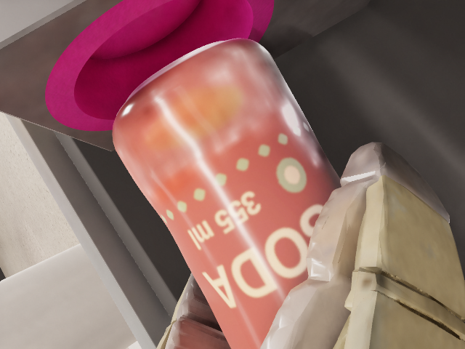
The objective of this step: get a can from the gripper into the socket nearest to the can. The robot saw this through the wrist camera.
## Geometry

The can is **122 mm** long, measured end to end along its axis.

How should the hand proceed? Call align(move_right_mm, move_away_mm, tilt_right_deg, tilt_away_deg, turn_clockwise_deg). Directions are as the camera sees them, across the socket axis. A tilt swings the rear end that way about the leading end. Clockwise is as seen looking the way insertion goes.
align(-0.7, -10.6, -1, 0, 0)
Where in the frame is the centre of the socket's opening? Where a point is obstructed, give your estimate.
[170, 66]
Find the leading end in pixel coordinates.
[183, 85]
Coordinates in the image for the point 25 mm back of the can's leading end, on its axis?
[217, 142]
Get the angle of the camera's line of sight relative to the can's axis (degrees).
68
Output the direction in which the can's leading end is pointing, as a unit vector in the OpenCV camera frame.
[-0.52, -0.85, 0.08]
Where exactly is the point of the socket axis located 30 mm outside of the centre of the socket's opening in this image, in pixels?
[212, 140]
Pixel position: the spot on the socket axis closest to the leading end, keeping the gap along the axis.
[175, 76]
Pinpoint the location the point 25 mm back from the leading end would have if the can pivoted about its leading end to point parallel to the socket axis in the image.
[215, 142]
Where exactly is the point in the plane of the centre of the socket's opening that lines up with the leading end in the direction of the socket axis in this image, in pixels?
[178, 76]
